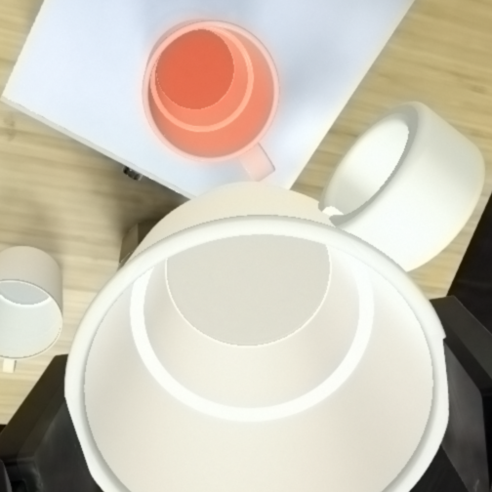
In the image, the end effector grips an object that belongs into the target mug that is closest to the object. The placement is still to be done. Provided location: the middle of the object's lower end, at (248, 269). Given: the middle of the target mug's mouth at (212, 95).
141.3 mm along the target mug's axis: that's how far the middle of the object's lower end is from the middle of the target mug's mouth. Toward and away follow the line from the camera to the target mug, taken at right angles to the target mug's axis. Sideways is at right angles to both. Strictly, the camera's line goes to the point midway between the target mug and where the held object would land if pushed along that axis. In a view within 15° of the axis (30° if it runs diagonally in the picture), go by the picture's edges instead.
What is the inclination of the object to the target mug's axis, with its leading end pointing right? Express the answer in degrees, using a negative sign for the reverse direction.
5
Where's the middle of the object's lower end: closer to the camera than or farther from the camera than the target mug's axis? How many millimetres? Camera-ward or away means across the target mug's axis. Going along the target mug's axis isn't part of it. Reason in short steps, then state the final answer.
Leading end at (248, 269), target mug at (212, 95)
Gap along the axis ≈ 141.3 mm
Pushed straight in, it lands at (189, 127)
Its miss has a component of 17.1 px farther from the camera
Scale that way ≈ 2.21 px/mm
Offset = 17.1 / 2.21 = 7.7 mm
Answer: 7.7 mm farther
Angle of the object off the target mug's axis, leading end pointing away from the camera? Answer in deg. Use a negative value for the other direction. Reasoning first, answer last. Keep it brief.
If it were straight, the object would be seen about 30° from end-on
It's seen about 19° from end-on
Its tail end leans 30 - 19 = 11° closer to the camera, so its leading end points farther from the camera
Answer: 11
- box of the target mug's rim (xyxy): [147, 27, 274, 157]
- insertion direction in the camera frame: [-0.18, -0.48, 0.86]
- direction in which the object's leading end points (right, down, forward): [-0.02, -0.36, 0.93]
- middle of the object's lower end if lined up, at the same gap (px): (291, 217)
